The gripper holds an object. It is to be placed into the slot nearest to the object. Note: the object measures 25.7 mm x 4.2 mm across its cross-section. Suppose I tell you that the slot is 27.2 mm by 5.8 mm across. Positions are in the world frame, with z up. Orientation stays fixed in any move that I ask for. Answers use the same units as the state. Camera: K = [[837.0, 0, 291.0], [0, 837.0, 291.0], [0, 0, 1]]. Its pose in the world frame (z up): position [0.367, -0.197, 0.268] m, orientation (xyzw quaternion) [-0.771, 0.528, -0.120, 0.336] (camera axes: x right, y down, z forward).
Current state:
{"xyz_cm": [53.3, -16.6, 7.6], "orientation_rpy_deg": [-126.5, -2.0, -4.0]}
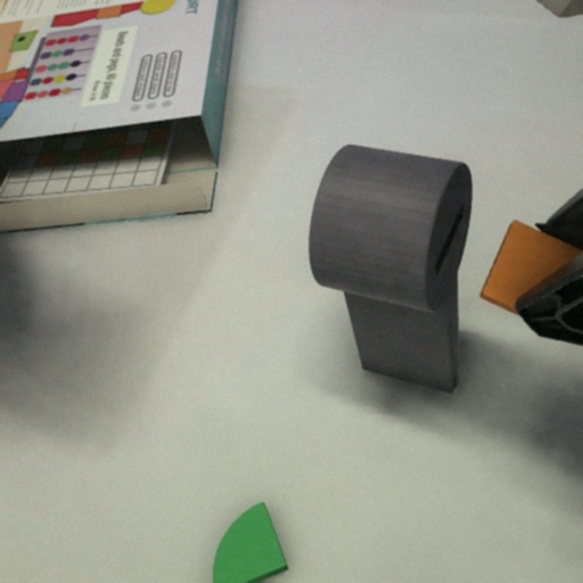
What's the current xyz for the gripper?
[53.3, -16.6, 7.6]
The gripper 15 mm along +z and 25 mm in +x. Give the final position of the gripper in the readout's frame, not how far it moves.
[55.8, -16.6, 9.1]
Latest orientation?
[-126.5, -2.0, -4.0]
